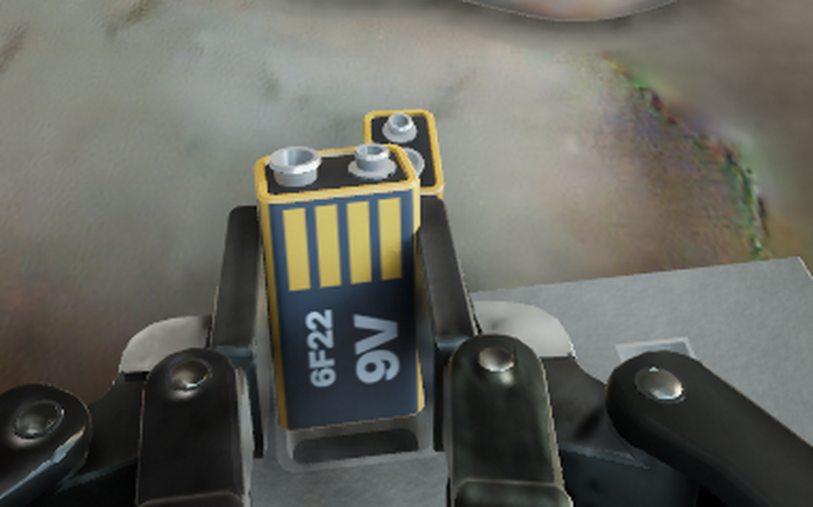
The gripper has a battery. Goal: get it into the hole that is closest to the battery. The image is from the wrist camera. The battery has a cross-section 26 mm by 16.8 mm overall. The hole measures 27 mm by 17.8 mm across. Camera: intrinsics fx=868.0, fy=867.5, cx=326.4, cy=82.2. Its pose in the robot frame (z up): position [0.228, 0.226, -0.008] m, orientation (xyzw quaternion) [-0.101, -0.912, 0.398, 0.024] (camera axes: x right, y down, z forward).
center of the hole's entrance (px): x=357, y=410
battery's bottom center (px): x=346, y=393
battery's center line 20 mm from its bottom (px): x=341, y=299
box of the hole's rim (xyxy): [282, 359, 437, 466]
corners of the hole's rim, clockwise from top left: x=282, y=374, x=419, y=359, x=437, y=448, x=288, y=466
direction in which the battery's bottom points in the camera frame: [0.05, 0.94, 0.34]
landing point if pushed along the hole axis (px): x=347, y=411
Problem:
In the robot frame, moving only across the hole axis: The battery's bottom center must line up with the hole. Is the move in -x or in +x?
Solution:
-x
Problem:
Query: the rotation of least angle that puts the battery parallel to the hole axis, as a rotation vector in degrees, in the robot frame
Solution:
[-23, 4, 0]
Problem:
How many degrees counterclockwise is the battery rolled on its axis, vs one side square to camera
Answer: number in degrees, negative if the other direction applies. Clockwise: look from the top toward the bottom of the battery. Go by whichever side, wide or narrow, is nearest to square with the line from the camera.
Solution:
6.1
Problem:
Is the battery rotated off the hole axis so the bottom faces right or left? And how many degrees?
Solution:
0.9 degrees right
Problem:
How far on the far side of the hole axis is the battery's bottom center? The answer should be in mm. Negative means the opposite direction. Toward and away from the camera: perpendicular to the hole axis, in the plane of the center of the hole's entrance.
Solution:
-0.2
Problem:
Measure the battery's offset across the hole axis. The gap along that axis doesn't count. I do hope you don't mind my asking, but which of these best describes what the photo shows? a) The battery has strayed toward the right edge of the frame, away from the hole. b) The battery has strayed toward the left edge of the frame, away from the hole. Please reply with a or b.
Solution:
b
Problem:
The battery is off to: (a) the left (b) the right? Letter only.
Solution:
a
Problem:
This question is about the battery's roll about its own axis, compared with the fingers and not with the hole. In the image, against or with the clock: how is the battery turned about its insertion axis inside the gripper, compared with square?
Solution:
against the clock
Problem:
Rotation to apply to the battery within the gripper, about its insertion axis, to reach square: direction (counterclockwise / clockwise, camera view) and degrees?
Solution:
clockwise, 6.7°
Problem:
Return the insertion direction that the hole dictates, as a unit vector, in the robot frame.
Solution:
[0.00, 0.00, -1.00]
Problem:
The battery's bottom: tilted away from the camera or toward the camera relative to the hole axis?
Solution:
toward
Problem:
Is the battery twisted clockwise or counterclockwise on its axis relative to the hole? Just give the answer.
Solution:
counterclockwise
